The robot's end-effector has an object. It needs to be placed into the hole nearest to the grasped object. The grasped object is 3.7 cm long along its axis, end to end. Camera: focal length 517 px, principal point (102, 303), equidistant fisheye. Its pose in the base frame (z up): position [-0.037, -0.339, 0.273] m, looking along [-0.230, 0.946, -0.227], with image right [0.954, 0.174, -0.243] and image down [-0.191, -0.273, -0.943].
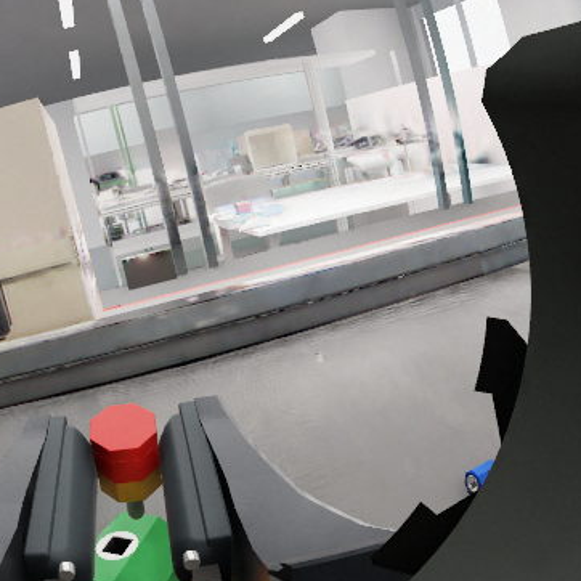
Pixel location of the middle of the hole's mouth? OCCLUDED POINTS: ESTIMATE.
(117, 545)
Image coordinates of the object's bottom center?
(136, 515)
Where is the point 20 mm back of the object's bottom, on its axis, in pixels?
(129, 471)
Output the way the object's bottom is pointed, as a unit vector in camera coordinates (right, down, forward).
[0.14, 0.86, 0.50]
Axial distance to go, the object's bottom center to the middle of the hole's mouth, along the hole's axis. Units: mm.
9.9 mm
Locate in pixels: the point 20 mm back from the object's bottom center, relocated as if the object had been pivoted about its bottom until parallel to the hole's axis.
(121, 459)
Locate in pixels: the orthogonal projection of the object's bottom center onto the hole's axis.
(109, 520)
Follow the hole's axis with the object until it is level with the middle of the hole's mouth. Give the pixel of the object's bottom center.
(143, 540)
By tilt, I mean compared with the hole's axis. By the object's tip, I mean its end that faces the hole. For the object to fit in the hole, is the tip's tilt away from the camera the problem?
Yes
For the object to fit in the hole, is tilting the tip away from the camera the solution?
No
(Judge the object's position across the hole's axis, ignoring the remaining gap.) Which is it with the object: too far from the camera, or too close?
Too close to the camera, 1.3 mm.
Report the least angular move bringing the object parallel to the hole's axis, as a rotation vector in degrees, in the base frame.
[-15, -9, 0]
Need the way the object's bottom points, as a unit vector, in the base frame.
[-0.15, 0.26, -0.95]
